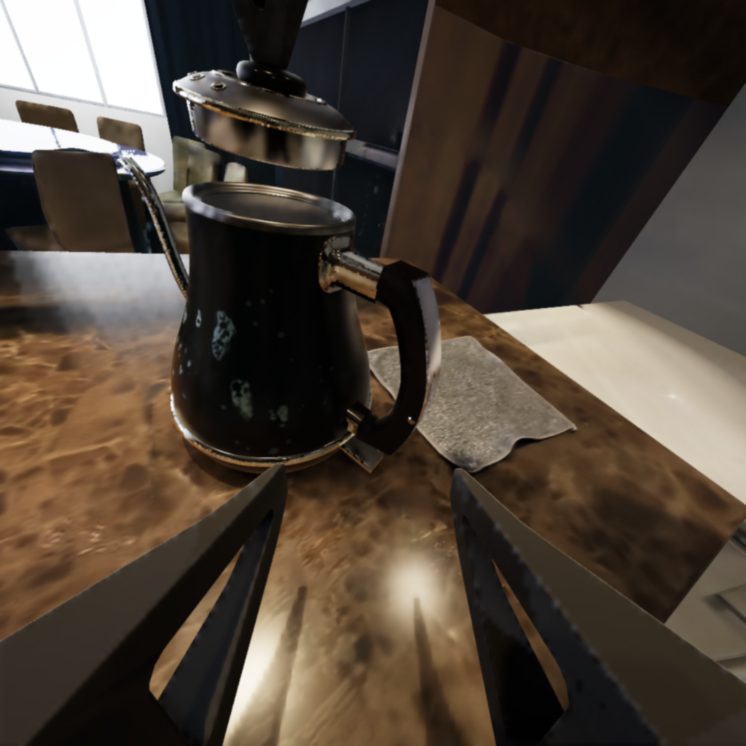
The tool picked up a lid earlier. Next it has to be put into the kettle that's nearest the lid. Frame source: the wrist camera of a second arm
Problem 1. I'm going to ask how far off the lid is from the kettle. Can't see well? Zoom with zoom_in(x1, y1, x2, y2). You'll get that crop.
zoom_in(140, 10, 440, 310)
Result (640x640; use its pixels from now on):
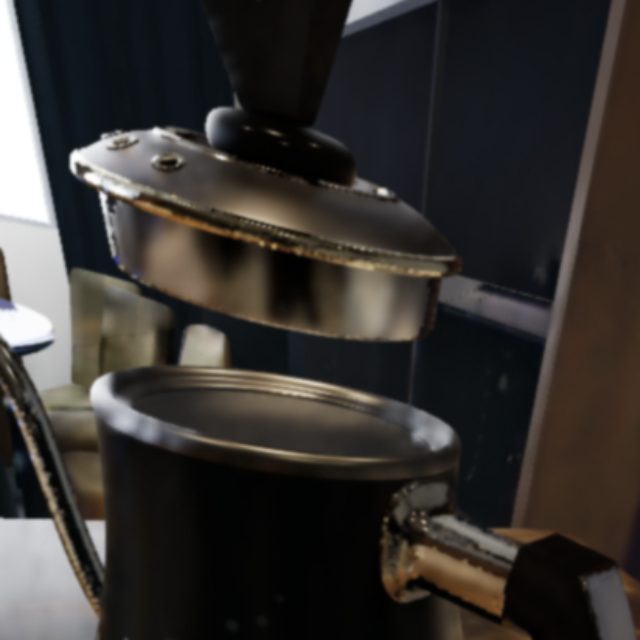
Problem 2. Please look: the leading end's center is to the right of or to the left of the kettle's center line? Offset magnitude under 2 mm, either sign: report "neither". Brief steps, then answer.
Leading end at (285, 292), kettle at (291, 406)
Gap along the axis ≈ 24.5 mm
Pushed straight in, it lands at (288, 409)
Its miss has a component of 3.2 px left
Scale that way ≈ 4.06 px/mm
Offset = 3.2 / 4.06 = 0.8 mm
=> neither
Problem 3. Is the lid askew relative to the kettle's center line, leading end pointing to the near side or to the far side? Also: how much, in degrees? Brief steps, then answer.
If it were straight, the lid would be seen about 86° from end-on
It's seen about 80° from end-on
Its tail end leans 86 - 80 = 6° to the near side, so its leading end points to the far side
=> 6° to the far side
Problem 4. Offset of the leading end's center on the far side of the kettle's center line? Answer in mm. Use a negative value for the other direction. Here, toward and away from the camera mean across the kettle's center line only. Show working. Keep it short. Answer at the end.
Leading end at (285, 292), kettle at (291, 406)
Gap along the axis ≈ 24.5 mm
Pushed straight in, it lands at (288, 409)
Its miss has a component of 4.1 px to the near side
Scale that way ≈ 0.84 px/mm
Offset = 4.1 / 0.84 = 4.9 mm
=> -4.9
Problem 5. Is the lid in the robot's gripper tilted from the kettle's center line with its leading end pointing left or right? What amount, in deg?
1° left
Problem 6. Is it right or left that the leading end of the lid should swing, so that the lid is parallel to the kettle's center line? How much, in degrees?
1° right
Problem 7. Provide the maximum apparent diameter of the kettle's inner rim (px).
346
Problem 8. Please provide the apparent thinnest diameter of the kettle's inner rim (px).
70
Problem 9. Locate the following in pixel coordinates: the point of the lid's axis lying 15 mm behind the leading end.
(284, 208)
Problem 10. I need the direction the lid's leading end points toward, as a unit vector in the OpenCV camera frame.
[-0.22, 0.70, 0.68]
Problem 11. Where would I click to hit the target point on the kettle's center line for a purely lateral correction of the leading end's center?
(288, 291)
